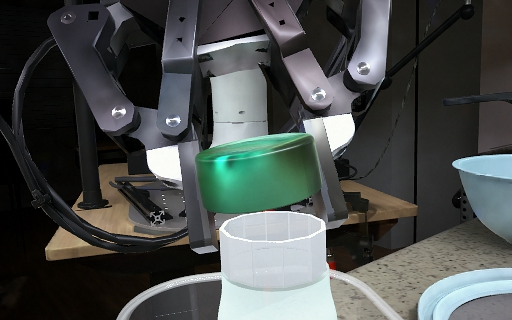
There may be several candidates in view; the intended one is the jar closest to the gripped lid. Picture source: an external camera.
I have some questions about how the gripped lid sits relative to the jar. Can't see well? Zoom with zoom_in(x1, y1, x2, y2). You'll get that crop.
zoom_in(140, 60, 380, 300)
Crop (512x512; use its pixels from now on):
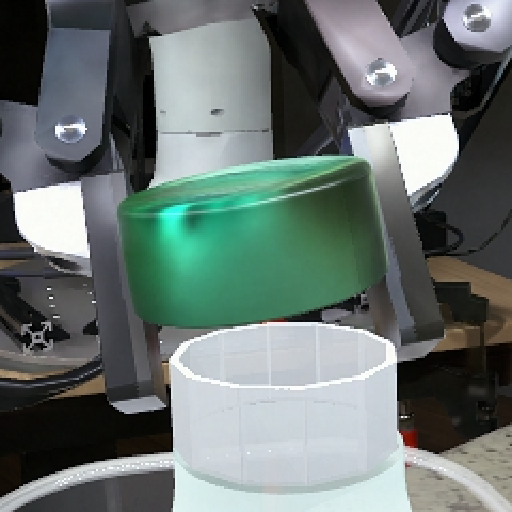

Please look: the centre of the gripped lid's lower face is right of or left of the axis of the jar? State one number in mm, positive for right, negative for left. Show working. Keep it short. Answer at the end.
Lower end at [260, 285], jar at [283, 352]
Gap along the axis ≈ 10.4 mm
Pushed straight on, it lands at [263, 348]
Its miss has a component of 20.1 px left
Scale that way ≈ 6.22 px/mm
Offset = 20.1 / 6.22 = 3.2 mm
Answer: -3.2

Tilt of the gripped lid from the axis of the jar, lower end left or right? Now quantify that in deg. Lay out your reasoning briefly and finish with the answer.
Lower end at [260, 285]
10 mm back along its center line: [249, 225]
If it were straight, that would be at [258, 224]
The difference has a component of 8.4 px left
At about 6.29 px/mm, that's 8.4 / 6.29 = 1.3 mm
Its top leans asin(1.3 / 10) = 7° that way, so its lower end points right
Answer: Right, 7°

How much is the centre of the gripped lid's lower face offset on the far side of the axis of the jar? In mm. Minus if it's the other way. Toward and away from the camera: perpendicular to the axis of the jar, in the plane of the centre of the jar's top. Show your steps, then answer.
Lower end at [260, 285], jar at [283, 352]
Gap along the axis ≈ 10.4 mm
Pushed straight on, it lands at [263, 348]
Its miss has a component of 4.4 px away from the camera
Scale that way ≈ 1.81 px/mm
Offset = 4.4 / 1.81 = 2.4 mm
Answer: 2.4

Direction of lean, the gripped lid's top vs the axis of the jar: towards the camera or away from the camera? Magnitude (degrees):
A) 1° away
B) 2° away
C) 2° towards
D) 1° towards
C

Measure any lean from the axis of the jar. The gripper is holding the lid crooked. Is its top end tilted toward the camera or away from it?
toward
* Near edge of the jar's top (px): [286, 389]
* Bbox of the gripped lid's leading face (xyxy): [133, 251, 389, 329]
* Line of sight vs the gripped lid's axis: 76°
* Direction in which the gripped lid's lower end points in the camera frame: [0.17, 0.97, 0.16]
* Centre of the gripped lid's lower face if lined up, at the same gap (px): [281, 288]
